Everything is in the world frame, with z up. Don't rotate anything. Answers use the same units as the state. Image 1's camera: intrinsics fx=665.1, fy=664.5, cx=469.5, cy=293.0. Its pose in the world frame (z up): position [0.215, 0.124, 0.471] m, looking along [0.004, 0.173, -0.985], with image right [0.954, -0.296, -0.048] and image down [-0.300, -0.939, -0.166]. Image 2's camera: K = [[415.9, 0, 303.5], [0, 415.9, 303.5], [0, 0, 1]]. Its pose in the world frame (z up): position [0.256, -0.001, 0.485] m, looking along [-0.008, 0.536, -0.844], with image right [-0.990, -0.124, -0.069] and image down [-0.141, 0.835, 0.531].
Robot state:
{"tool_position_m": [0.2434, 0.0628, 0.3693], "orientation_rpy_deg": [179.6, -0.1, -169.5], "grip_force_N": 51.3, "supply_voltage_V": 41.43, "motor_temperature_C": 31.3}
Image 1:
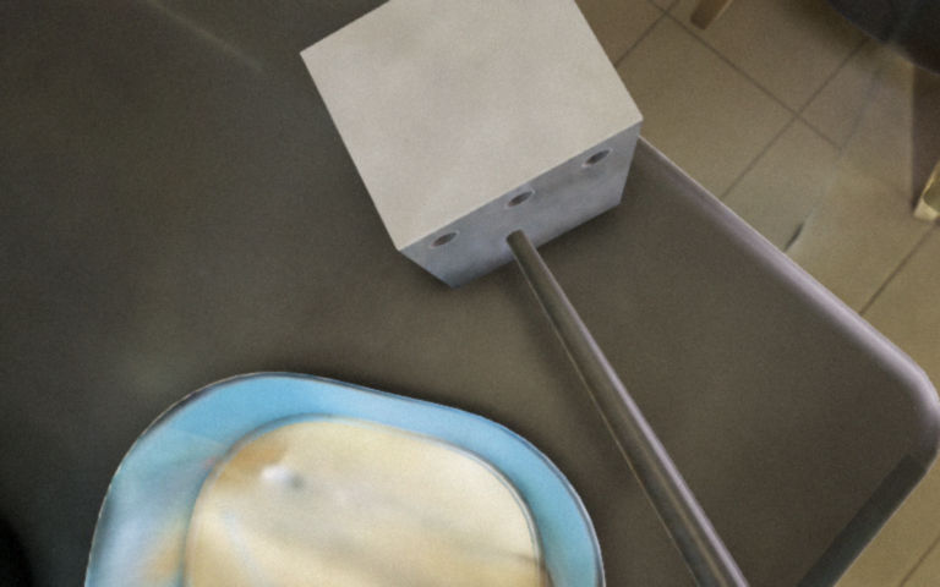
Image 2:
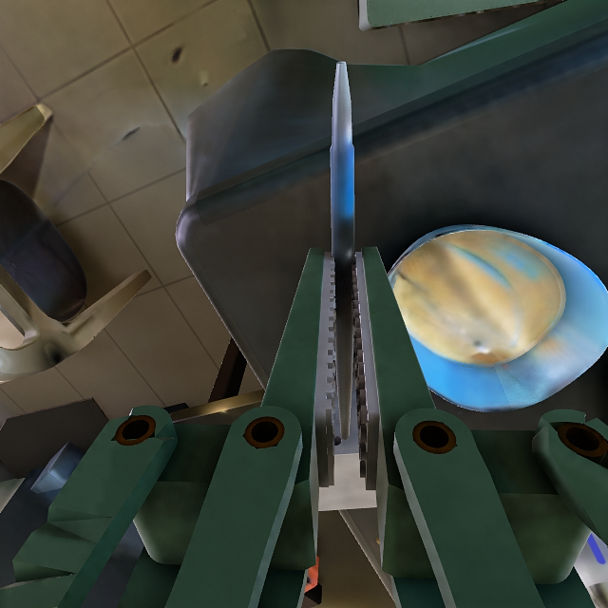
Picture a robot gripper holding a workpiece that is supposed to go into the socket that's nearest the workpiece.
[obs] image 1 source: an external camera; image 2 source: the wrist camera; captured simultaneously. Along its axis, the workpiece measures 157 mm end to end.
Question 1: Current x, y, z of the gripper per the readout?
[0.2434, 0.0628, 0.3693]

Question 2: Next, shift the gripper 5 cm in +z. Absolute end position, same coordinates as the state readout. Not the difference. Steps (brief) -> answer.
Now at [0.2434, 0.0628, 0.3693]
Move by [0.0000, 0.0000, 0.0500]
x: 0.2434 + 0.0000 = 0.2434
y: 0.0628 + 0.0000 = 0.0628
z: 0.3693 + 0.0500 = 0.4193
Answer: [0.2434, 0.0628, 0.4193]
